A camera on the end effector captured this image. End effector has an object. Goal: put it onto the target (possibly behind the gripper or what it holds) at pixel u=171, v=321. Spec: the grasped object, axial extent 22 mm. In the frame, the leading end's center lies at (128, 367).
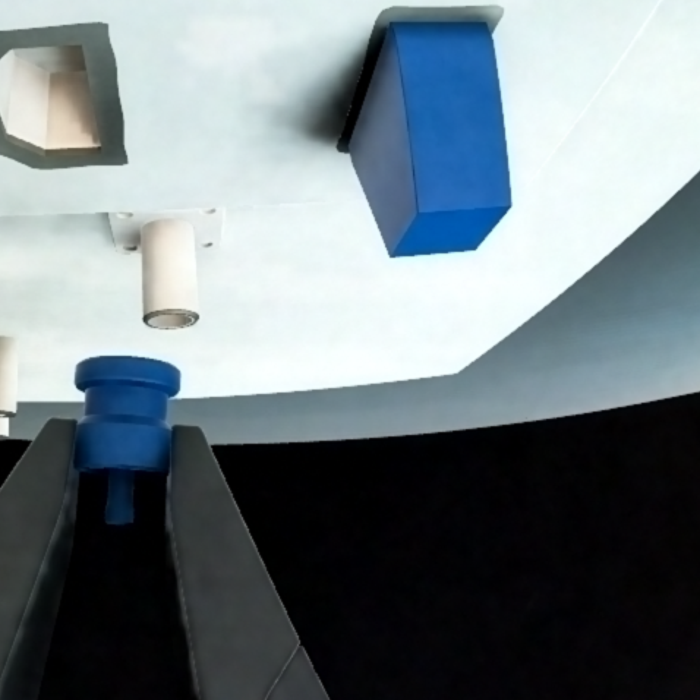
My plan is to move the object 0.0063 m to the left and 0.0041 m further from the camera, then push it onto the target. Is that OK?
Not yet. That move goes the wrong way. Tilt the object's rear end 4.5 degrees to the right, pivoting on its leading end. Shift the object 0.0063 m to the right and 0.0041 m further from the camera. Then push it straight on.
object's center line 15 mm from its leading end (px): (121, 473)
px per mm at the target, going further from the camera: 2.1
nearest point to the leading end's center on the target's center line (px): (173, 373)
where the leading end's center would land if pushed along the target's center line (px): (127, 314)
